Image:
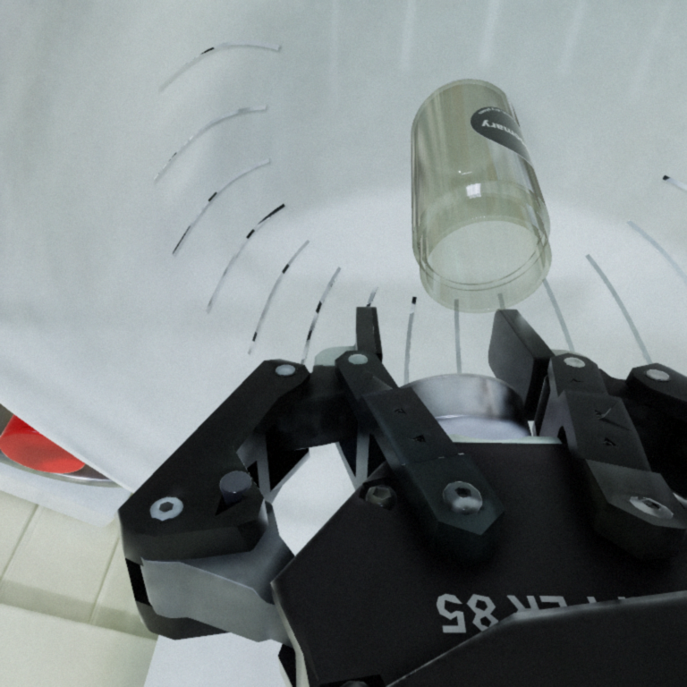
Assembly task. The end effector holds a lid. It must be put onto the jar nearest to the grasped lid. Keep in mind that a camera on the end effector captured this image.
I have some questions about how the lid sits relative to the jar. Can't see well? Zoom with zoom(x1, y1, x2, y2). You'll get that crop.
zoom(220, 180, 550, 510)
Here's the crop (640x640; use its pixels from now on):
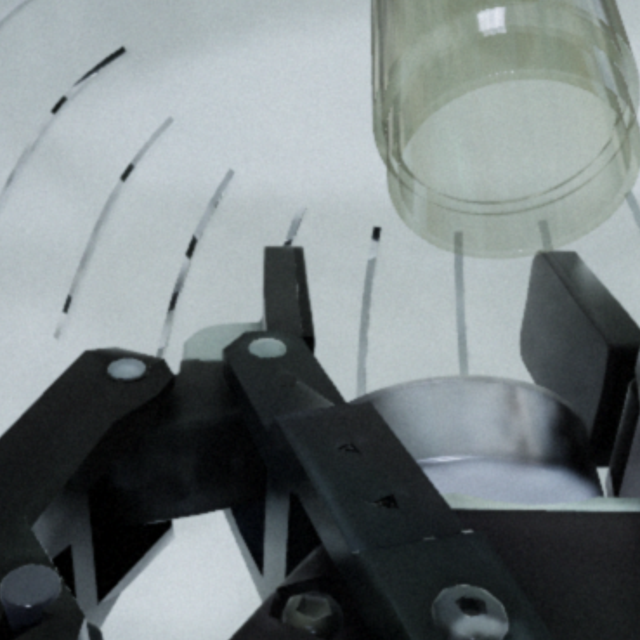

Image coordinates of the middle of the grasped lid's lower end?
(440, 454)

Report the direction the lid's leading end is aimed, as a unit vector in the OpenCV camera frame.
[0.00, -0.78, 0.62]

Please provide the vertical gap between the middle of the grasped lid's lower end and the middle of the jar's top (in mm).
33.6 mm

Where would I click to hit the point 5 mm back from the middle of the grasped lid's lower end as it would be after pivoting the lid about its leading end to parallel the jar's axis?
(441, 482)

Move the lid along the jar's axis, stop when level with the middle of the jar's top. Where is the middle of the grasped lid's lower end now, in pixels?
(430, 295)

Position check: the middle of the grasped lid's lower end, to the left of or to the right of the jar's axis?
left

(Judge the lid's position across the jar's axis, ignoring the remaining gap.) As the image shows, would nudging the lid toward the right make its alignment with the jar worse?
No

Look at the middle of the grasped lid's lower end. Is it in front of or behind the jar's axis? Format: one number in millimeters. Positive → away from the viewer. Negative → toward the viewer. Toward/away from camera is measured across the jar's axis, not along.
26.3

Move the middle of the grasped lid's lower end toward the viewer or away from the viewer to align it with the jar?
toward

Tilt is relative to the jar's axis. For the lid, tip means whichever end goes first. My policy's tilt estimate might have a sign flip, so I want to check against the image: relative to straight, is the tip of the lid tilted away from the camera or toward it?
The tip is tilted toward the camera.

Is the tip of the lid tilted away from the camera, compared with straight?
No

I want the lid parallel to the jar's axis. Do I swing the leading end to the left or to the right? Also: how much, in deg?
right, 5 degrees

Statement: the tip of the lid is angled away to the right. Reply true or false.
false
